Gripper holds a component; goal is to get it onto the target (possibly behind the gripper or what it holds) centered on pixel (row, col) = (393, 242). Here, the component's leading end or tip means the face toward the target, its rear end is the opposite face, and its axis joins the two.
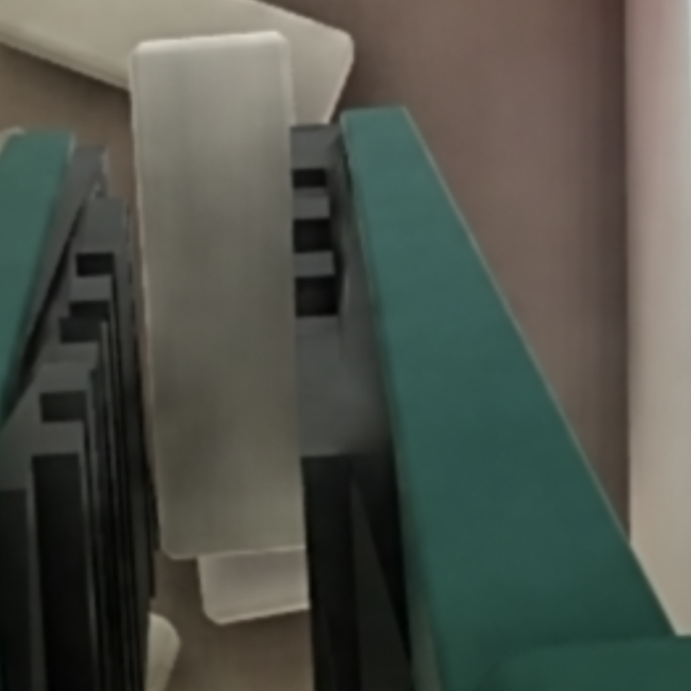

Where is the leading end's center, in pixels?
(228, 281)
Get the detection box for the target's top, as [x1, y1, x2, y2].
[152, 186, 340, 621]
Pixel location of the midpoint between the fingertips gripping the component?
(220, 316)
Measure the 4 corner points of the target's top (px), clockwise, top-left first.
(152, 206), (278, 186), (340, 597), (203, 621)
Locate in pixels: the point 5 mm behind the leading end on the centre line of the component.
(225, 292)
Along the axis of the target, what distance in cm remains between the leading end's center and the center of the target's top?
Can't tell exactly when looking along the axis: roughly 3.2 to 5.1 cm. A look from the side would settle it.
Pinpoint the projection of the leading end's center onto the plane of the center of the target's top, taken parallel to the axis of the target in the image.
(253, 382)
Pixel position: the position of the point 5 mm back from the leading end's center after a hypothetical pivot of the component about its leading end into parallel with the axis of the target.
(223, 262)
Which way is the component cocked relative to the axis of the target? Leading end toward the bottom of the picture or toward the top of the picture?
up
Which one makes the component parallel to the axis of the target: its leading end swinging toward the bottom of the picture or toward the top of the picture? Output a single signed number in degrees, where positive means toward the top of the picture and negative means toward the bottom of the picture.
-21.7
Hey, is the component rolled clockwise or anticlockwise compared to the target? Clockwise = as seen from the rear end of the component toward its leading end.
clockwise
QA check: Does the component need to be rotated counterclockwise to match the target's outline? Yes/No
Yes
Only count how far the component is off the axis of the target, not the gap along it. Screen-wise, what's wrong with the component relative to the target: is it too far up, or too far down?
It's too far up on the screen.
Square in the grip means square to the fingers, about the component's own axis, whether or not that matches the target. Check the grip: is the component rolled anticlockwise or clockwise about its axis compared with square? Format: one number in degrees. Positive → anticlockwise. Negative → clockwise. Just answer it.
0.7
